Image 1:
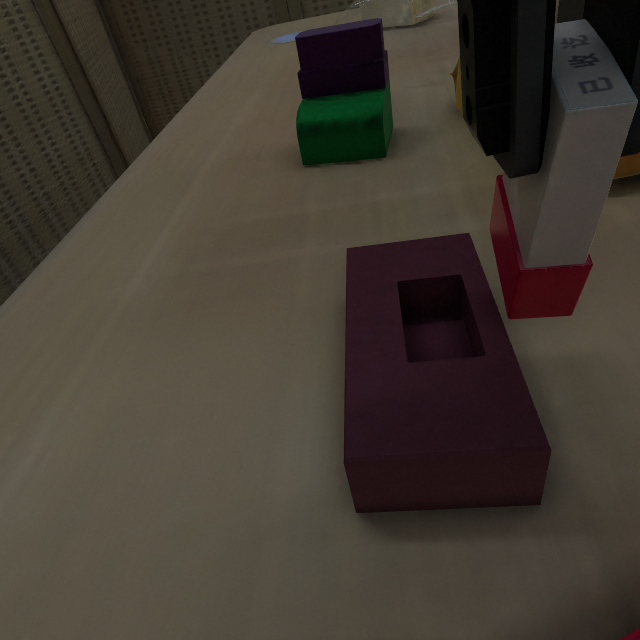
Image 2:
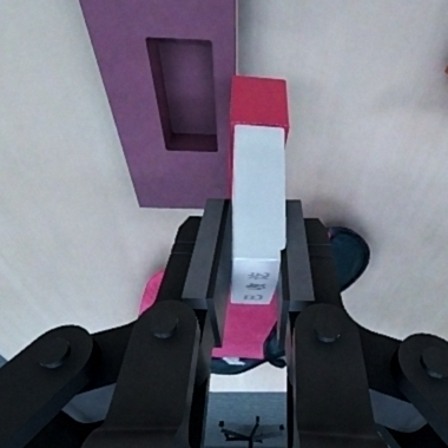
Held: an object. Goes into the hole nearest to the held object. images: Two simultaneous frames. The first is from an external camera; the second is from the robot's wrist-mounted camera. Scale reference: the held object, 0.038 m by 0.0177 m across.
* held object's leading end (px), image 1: (527, 268)
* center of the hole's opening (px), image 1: (436, 314)
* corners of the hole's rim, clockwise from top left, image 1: (397, 281), (460, 274), (486, 355), (407, 362)
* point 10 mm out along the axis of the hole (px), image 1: (435, 290)
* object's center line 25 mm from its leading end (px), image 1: (542, 207)
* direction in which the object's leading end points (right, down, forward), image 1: [0.18, 0.56, 0.81]
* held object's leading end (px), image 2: (255, 124)
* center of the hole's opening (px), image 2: (186, 101)
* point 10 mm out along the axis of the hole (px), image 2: (182, 112)
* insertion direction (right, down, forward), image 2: [-0.01, -0.72, 0.69]
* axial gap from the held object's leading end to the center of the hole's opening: 15.8 mm
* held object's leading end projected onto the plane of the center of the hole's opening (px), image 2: (254, 107)
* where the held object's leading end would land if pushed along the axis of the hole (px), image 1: (523, 307)
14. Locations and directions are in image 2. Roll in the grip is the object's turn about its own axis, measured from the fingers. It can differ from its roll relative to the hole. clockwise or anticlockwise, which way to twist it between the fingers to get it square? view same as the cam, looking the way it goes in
anticlockwise
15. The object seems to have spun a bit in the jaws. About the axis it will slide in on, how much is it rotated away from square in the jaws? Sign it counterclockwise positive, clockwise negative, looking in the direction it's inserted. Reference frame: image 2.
-6°
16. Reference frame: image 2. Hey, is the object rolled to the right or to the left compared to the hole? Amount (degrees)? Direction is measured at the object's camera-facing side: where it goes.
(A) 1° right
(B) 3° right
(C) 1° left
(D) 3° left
B
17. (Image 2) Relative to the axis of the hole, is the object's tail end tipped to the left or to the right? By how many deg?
3° right
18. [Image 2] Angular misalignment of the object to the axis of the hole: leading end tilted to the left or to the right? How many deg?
3° left
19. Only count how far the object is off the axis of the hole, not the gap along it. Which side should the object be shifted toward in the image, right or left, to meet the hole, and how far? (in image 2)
Left, 27.5 mm
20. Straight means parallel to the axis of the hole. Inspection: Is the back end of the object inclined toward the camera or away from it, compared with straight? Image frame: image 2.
The back end is inclined 15° away from the camera.
